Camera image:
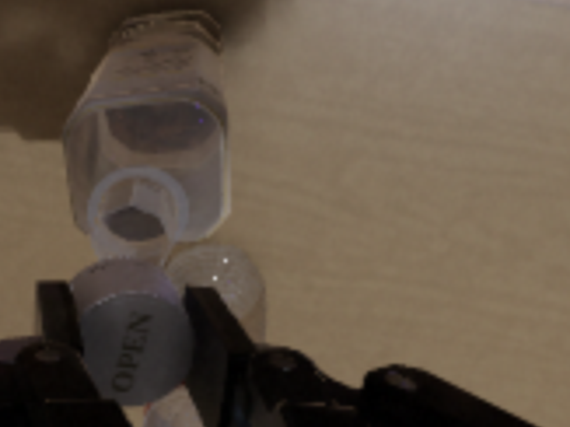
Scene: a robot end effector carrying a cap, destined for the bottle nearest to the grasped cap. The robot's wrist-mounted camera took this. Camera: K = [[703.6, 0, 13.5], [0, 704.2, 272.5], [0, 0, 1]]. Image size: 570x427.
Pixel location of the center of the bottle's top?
(131, 241)
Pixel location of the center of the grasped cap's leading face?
(118, 314)
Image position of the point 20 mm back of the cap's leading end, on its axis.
(131, 349)
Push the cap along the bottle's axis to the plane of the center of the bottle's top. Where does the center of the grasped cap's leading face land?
(133, 240)
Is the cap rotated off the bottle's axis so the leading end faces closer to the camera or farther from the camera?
farther
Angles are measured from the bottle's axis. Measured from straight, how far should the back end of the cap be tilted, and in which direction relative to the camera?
11°, away from the camera
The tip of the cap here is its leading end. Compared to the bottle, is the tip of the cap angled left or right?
Left.
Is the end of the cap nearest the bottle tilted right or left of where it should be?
left
